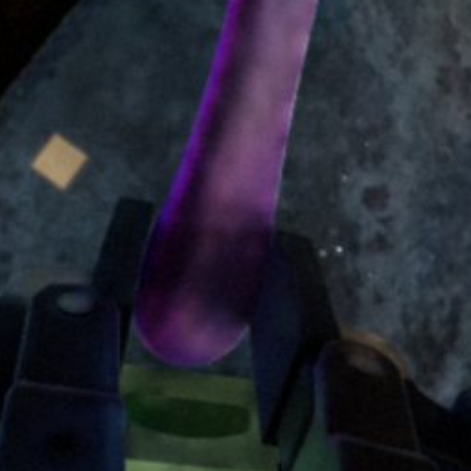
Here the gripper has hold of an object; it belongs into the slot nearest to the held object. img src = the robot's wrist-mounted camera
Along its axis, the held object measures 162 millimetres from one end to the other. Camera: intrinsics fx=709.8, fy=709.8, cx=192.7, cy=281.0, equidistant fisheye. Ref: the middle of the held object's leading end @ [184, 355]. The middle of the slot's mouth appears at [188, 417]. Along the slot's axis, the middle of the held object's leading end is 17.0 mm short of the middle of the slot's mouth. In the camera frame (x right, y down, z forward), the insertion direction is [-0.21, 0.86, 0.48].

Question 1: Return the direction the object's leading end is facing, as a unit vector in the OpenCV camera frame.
[-0.18, 0.77, 0.62]
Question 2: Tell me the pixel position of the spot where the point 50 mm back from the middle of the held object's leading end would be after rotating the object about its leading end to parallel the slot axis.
[241, 122]
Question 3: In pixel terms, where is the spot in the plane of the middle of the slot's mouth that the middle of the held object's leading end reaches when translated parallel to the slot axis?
[168, 417]
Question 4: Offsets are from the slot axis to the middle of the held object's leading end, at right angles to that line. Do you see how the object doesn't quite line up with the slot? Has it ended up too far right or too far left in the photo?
It's ended up too far left.
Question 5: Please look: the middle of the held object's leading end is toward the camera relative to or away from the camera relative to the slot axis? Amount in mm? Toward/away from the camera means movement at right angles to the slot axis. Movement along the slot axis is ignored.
Toward, 2 mm
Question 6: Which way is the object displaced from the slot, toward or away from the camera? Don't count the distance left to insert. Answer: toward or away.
toward
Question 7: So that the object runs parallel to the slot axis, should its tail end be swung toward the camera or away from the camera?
Away
